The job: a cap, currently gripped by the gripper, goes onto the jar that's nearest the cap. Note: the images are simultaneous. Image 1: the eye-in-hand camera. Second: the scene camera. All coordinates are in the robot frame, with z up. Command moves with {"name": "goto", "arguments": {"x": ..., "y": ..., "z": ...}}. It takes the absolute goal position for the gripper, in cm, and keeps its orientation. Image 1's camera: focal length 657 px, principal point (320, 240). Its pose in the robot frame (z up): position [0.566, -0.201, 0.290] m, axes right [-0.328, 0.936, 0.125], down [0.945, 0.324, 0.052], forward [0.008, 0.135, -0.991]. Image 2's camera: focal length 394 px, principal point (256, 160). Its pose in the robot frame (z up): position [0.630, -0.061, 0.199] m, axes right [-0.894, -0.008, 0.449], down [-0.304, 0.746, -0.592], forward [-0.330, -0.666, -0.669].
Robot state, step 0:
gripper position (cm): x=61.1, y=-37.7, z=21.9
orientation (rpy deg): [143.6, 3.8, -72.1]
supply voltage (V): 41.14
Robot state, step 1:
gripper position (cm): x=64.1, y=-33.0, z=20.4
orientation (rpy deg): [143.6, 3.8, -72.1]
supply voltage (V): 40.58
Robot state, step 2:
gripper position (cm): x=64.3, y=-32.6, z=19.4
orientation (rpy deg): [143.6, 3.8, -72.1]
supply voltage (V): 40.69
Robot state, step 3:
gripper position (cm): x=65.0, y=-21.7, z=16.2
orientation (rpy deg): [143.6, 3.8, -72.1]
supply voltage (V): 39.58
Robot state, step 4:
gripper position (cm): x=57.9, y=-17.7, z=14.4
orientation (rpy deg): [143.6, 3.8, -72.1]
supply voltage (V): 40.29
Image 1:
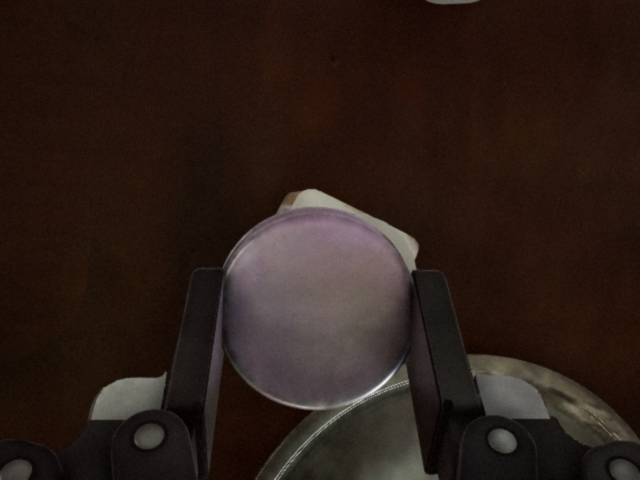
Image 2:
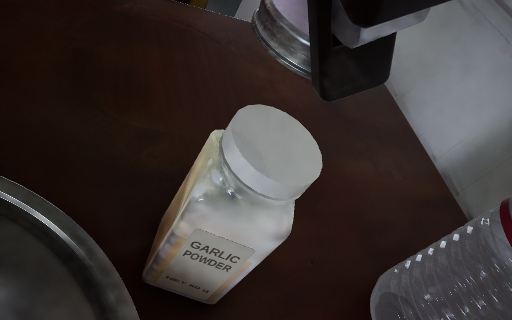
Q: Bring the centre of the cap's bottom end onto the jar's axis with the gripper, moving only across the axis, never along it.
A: {"name": "goto", "arguments": {"x": 57.3, "y": -16.4, "z": 14.4}}
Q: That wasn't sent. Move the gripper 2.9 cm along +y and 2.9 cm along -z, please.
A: {"name": "goto", "arguments": {"x": 57.9, "y": -14.8, "z": 11.5}}
